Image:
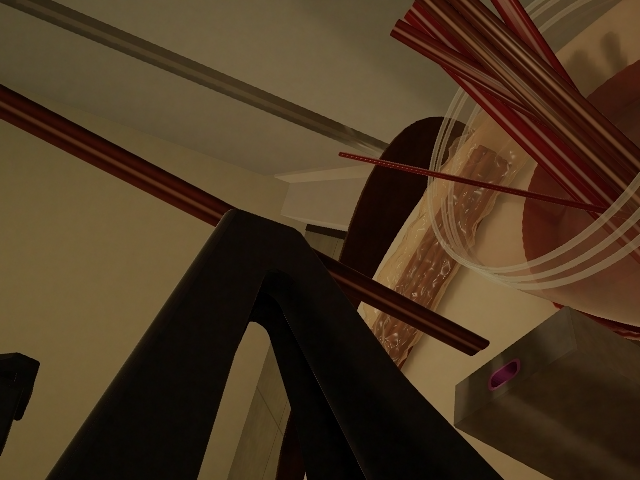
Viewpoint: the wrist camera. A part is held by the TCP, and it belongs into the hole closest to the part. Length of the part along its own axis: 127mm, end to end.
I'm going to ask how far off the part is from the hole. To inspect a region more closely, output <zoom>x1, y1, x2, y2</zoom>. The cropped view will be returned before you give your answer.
<zoom>350, 210, 580, 440</zoom>
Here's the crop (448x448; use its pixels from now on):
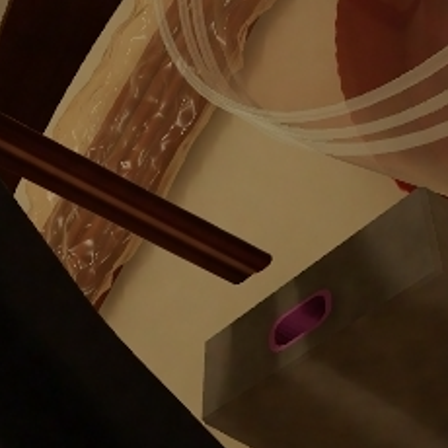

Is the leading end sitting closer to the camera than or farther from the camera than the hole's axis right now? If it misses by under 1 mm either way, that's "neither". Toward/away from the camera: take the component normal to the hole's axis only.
Farther

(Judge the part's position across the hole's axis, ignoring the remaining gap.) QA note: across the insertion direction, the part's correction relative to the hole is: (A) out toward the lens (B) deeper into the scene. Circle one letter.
A

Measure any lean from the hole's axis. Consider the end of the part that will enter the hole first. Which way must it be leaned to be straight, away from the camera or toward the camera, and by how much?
Toward the camera, 11°

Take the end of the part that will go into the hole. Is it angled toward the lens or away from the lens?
Away from the lens

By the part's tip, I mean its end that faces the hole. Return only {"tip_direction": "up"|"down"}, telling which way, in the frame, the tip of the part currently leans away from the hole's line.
{"tip_direction": "up"}

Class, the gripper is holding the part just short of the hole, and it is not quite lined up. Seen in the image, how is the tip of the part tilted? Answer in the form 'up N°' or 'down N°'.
up 2°

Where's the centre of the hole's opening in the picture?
(299, 320)

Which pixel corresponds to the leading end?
(251, 269)

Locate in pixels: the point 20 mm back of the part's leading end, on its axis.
(107, 195)

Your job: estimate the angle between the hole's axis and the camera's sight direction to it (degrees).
59

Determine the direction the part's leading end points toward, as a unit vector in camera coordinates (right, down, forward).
[0.85, 0.45, 0.27]

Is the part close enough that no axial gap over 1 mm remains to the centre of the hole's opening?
No

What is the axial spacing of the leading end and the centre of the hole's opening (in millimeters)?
3.7

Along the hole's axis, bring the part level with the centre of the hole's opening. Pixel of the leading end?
(280, 285)

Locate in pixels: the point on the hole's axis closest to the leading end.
(269, 304)
